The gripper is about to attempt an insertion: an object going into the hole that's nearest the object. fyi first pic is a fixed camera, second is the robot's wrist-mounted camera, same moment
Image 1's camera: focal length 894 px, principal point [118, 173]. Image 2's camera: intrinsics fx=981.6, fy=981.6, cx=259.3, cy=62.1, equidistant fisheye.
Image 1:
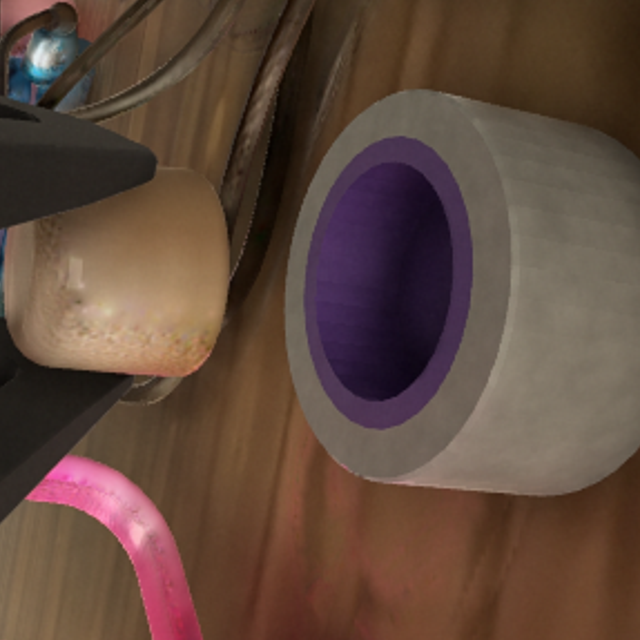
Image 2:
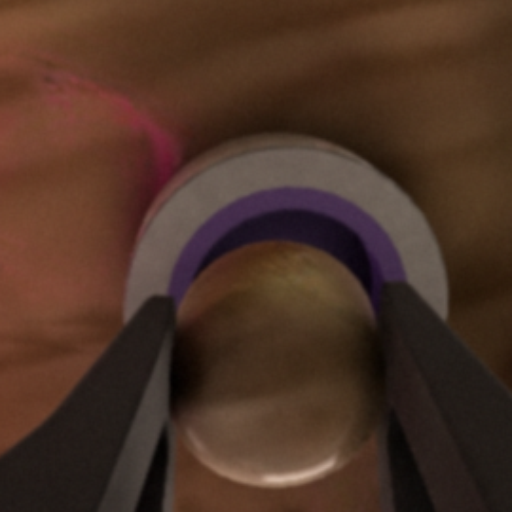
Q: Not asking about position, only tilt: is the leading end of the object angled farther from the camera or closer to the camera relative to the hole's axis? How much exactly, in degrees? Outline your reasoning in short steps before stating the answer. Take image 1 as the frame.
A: If it were straight, the object would be seen about 68° from end-on
It's seen about 67° from end-on
Its rear end leans 68 - 67 = 1° closer to the camera, so its leading end points farther from the camera
Answer: Farther, 1 degree
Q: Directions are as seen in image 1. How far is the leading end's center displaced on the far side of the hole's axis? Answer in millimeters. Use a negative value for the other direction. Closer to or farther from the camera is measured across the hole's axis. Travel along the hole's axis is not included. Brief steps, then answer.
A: Image 1: leading end at [191, 271], hole at [376, 278]
Image 2: leading end at [274, 335], hole at [288, 308]
Let g be the gap along the axis, d the offset away from image 1's camera, and s the offset downward in image 1
s ≈ 2.8 mm
In image 1 it looks 22.6 mm out along the axis: 0.84 g + 0.54 d - 0.01 s = 22.6
In image 2 it looks 2.8 mm out along the axis: 0.27 g - 0.96 d + 0.02 s = 2.8
Solving: g = 24.4 mm, d = 4.0 mm
Answer: 4.0
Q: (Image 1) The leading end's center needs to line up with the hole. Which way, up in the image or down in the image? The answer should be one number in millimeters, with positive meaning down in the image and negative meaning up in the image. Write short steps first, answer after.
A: Leading end at [191, 271], hole at [376, 278]
Gap along the axis ≈ 24.4 mm
Pushed straight in, it lands at [357, 296]
Its miss has a component of 20.6 px down in the image
Scale that way ≈ 7.48 px/mm
Offset = 20.6 / 7.48 = 2.8 mm
Answer: -2.8
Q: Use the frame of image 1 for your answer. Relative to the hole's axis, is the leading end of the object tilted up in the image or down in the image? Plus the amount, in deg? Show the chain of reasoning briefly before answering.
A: Leading end at [191, 271]
20 mm back along its center line: [39, 261]
If it were straight, that would be at [40, 249]
The difference has a component of 12.1 px down in the image
At about 8.23 px/mm, that's 12.1 / 8.23 = 1.5 mm
Its rear end leans asin(1.5 / 20) = 4° that way, so its leading end points up in the image
Answer: Up, 4 degrees
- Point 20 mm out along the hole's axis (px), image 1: [238, 257]
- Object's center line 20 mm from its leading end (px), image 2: [276, 393]
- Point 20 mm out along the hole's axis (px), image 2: [301, 346]
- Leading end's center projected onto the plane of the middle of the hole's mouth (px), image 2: [262, 291]
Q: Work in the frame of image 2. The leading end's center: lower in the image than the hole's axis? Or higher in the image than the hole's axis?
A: Higher
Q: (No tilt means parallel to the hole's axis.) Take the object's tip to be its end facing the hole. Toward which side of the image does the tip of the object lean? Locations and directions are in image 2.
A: Right
